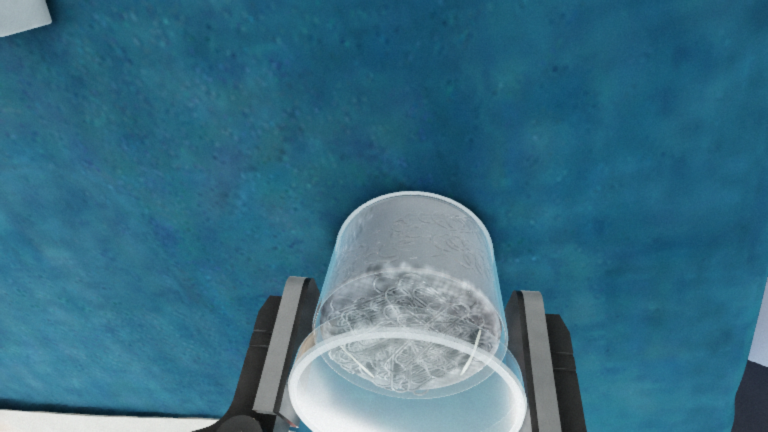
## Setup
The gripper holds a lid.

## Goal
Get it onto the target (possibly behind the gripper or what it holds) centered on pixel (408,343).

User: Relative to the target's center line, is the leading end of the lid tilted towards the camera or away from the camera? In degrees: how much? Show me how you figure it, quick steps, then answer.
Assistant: If it were straight, the lid would be seen about 56° from end-on
It's seen about 57° from end-on
Its rear end leans 57 - 56 = 1° away from the camera, so its leading end points towards the camera
=> towards, 1 degree

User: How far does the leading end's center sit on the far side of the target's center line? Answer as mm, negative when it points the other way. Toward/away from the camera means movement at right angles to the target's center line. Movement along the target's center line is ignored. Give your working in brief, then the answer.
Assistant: Leading end at [405, 384], target at [408, 343]
Gap along the axis ≈ 15.3 mm
Pushed straight on, it lands at [408, 337]
Its miss has a component of 5.8 px towards the camera
Scale that way ≈ 2.24 px/mm
Offset = 5.8 / 2.24 = 2.6 mm
=> -2.6

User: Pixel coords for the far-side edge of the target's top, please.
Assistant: [404, 400]

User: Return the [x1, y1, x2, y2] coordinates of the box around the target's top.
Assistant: [311, 270, 508, 400]

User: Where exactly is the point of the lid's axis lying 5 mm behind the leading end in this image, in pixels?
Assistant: [404, 401]

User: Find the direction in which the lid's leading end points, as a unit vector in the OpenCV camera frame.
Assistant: [0.11, -0.58, 0.81]

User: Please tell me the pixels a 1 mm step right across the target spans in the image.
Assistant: 3.4

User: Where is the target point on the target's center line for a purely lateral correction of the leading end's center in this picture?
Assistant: [405, 390]
